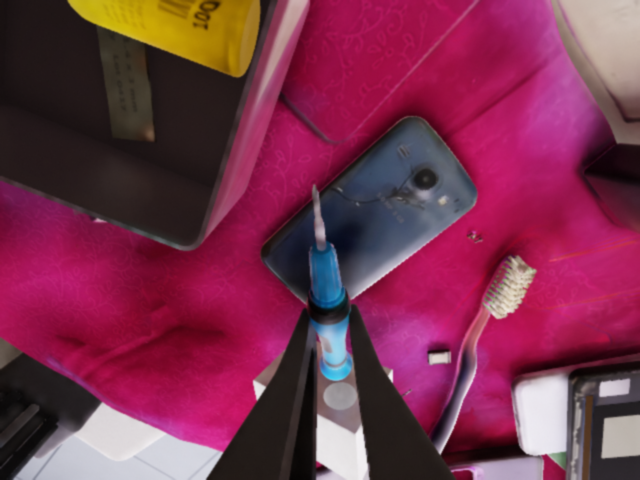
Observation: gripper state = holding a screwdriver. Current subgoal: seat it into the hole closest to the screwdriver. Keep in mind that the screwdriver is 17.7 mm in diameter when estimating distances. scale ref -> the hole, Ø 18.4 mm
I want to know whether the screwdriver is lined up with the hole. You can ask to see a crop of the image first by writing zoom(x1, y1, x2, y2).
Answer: zoom(250, 250, 450, 450)
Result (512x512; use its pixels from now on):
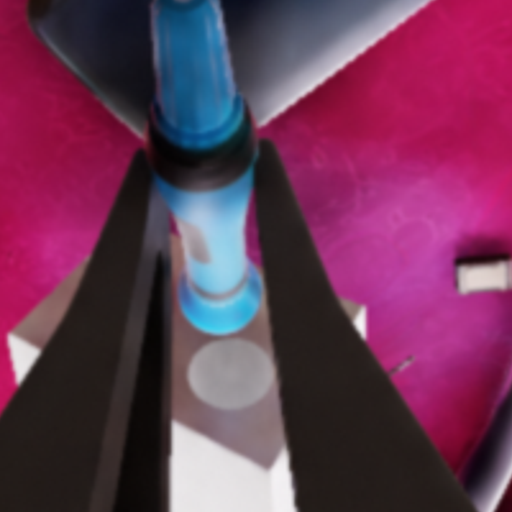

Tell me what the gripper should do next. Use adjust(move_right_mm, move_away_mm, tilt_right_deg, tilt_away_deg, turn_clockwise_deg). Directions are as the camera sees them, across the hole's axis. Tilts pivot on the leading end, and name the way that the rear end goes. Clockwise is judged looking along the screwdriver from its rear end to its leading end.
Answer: adjust(0.9, -2.0, 1, 27, 0)

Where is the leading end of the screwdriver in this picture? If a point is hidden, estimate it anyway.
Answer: (219, 291)

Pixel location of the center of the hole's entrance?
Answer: (230, 372)

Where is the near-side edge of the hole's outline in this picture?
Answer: (233, 409)

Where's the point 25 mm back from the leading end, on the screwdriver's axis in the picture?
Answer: (214, 242)

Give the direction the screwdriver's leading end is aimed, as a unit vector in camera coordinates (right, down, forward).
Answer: [0.08, 0.66, 0.75]

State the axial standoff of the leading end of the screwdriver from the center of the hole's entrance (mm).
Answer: 20.6

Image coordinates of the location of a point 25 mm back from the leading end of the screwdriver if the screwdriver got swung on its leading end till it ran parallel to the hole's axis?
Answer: (211, 192)

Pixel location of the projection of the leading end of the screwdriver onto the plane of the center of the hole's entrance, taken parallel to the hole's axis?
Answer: (225, 364)
